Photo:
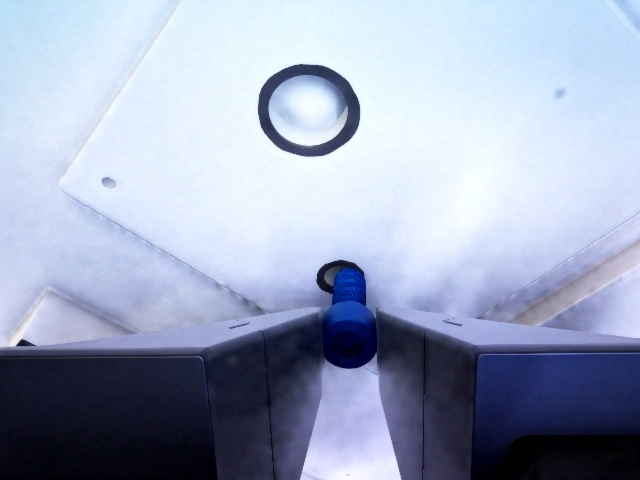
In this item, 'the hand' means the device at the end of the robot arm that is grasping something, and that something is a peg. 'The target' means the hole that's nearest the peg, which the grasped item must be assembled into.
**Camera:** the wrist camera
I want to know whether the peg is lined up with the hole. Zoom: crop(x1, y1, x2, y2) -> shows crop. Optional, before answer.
crop(250, 210, 450, 410)
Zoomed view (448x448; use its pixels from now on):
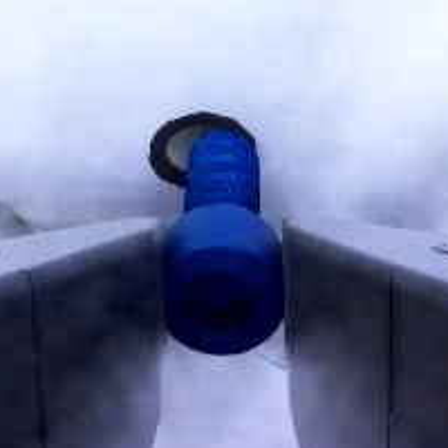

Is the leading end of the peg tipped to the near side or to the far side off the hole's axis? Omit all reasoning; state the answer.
Far side

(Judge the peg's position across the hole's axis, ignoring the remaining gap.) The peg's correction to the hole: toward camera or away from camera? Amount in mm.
Away from camera, 2.3 mm.

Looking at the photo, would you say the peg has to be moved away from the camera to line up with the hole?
Yes

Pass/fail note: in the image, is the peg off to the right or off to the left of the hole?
Off to the right

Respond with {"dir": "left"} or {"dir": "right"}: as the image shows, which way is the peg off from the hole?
{"dir": "right"}
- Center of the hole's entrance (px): [202, 152]
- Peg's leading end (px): [223, 160]
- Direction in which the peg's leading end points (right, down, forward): [0.04, -0.40, 0.92]
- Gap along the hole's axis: 3.8 mm
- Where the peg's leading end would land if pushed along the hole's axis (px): [222, 138]
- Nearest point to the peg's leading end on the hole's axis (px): [201, 175]
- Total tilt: 16 deg
